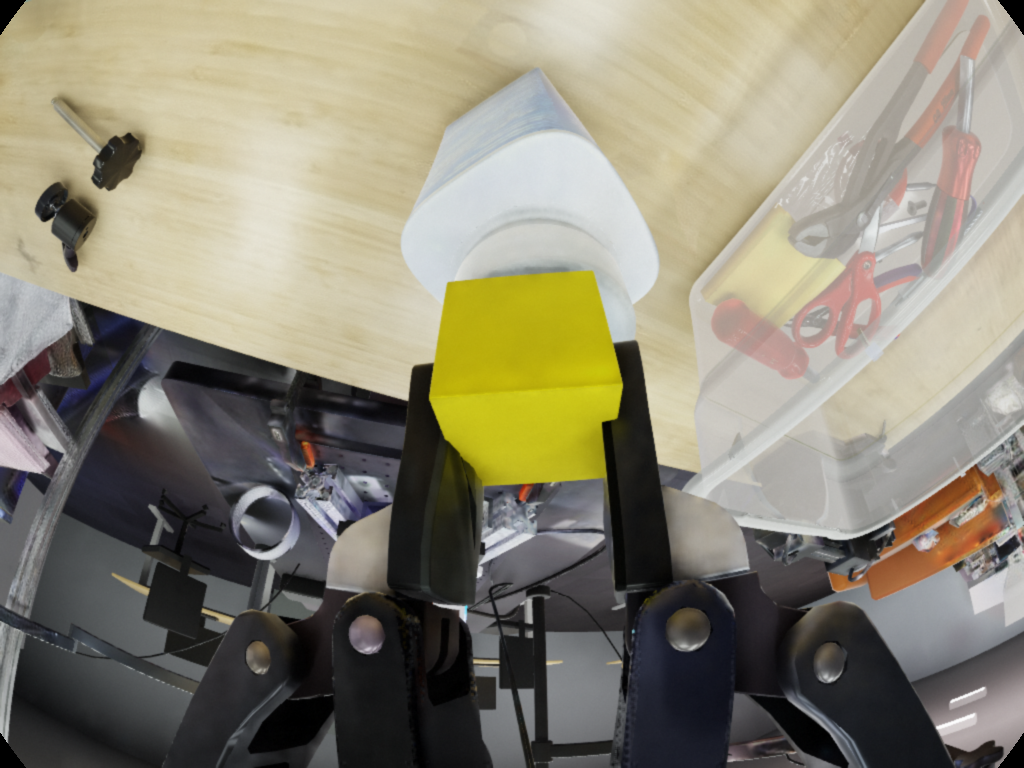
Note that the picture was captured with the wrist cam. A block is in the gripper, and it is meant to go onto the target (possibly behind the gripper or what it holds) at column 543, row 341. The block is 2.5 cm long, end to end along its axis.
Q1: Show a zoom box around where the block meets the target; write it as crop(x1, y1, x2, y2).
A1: crop(360, 120, 750, 510)
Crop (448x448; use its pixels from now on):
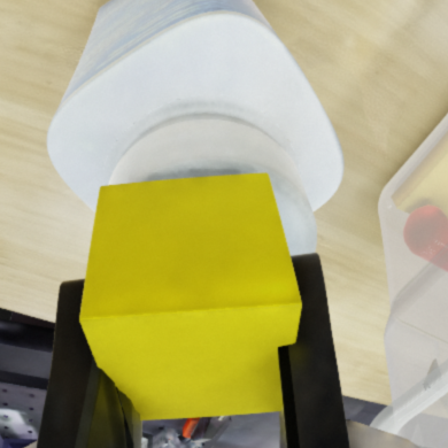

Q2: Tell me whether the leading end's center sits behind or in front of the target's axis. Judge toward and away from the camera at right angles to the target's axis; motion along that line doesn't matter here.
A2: in front

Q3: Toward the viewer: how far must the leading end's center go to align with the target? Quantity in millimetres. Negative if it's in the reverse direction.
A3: -7.5
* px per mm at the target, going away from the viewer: 4.0
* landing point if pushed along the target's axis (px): [189, 224]
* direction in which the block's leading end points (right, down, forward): [-0.01, -0.76, 0.65]
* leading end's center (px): [189, 240]

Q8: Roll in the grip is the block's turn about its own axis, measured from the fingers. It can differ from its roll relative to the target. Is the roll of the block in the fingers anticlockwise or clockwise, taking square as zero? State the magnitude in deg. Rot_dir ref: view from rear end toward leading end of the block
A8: clockwise, 6°
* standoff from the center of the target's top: 4.1 mm
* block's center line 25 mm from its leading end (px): [196, 370]

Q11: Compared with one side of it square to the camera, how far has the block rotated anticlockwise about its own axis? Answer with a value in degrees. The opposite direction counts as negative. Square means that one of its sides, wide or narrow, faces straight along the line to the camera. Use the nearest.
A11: 2

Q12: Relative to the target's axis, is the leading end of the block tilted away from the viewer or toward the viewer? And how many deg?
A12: 0°
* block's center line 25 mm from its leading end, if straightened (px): [196, 370]
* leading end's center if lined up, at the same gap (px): [212, 270]
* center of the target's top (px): [210, 254]
